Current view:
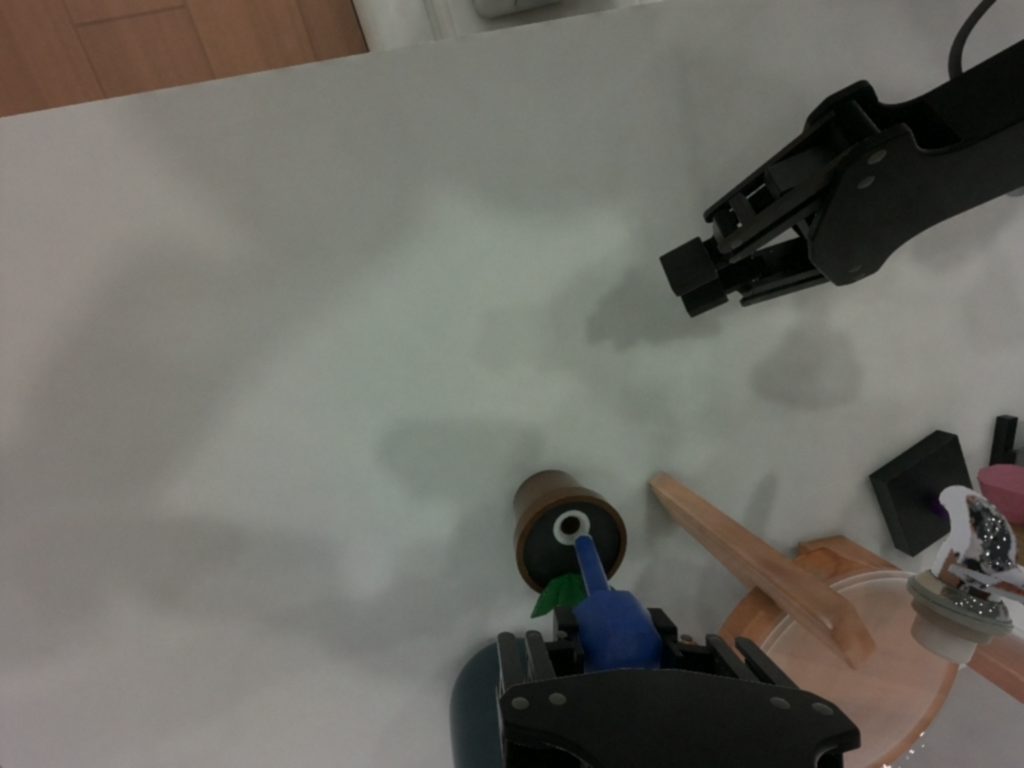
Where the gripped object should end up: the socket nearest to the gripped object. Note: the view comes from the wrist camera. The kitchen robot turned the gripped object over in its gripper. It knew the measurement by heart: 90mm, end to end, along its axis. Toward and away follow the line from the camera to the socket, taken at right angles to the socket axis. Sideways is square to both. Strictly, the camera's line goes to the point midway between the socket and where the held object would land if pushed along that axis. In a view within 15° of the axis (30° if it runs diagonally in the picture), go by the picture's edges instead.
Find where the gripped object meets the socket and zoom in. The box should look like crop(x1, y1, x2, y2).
crop(520, 500, 620, 600)
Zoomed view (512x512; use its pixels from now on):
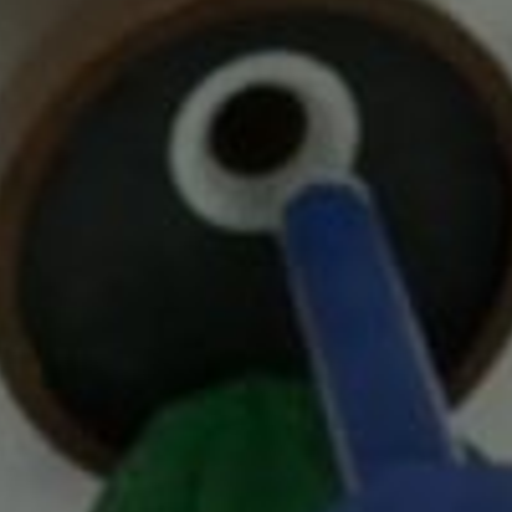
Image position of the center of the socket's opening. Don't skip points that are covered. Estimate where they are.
[265, 142]
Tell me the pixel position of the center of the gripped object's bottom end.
[314, 188]
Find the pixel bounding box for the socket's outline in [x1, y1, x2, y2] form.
[201, 81, 327, 202]
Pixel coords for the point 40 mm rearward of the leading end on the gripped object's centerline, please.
[390, 424]
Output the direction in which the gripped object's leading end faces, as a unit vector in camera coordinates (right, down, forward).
[-0.01, -0.19, 0.98]
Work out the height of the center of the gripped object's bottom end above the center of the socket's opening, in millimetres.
3.7 mm
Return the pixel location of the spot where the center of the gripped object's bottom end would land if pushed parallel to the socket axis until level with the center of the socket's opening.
[304, 170]
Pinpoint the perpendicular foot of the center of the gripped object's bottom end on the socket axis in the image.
[275, 159]
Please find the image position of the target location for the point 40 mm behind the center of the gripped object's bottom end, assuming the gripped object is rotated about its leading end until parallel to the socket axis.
[457, 424]
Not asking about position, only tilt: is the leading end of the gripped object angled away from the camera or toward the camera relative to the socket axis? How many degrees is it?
away, 5°
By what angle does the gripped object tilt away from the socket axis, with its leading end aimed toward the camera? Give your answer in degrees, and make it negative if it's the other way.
-5
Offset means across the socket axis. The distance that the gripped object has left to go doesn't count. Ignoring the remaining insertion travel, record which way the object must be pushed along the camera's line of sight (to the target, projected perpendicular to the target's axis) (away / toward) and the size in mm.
Toward, 5.9 mm
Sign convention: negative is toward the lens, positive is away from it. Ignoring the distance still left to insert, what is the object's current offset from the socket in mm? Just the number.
5.9
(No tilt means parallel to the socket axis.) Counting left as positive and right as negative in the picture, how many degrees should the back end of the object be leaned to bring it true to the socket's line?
-8°
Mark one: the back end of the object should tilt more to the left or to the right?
right
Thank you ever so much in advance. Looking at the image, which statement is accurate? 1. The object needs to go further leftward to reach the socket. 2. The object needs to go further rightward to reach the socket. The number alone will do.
1
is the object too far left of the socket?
no
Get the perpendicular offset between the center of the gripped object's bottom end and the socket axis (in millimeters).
6.3 mm
